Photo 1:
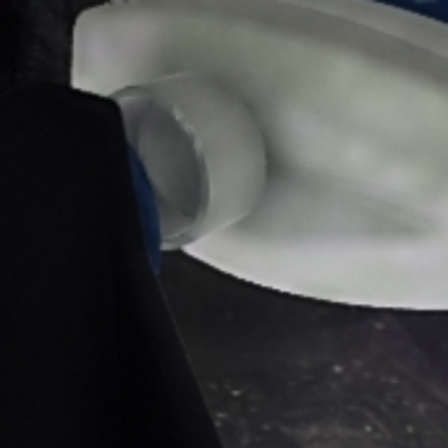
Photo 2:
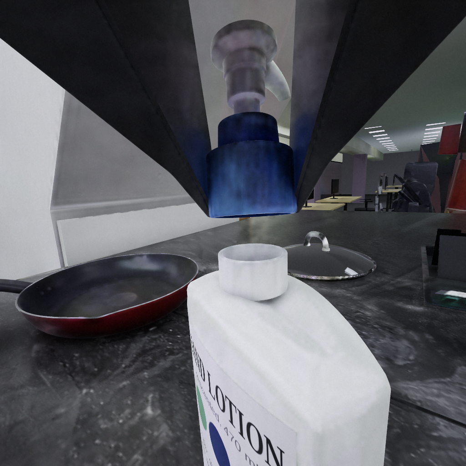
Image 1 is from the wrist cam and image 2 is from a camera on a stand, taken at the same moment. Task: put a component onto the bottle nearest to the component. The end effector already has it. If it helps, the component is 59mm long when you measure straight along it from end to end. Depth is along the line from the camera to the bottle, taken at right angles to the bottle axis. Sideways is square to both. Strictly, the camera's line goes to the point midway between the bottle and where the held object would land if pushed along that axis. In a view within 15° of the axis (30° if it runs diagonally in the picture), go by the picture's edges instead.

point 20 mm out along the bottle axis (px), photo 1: (45, 203)
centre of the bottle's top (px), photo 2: (252, 251)
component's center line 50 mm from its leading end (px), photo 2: (245, 70)
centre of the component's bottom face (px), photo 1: (97, 218)
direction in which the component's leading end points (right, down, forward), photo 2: [0.05, 1.00, 0.03]
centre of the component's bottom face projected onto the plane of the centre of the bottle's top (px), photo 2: (254, 255)
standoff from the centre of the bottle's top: 14.5 mm
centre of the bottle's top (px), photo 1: (143, 168)
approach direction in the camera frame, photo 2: [0.05, 0.98, 0.20]
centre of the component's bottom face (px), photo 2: (252, 215)
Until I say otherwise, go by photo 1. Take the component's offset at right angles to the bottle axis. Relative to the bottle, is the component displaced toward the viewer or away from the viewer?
Toward the viewer
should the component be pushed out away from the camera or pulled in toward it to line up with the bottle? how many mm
pushed out away from the camera, 2.9 mm
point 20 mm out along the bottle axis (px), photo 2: (250, 199)
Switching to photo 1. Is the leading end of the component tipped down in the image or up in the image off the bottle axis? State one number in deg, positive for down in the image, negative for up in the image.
8
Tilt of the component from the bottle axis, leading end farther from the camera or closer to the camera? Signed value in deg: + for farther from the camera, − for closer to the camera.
-5
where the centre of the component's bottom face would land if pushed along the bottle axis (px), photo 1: (166, 191)
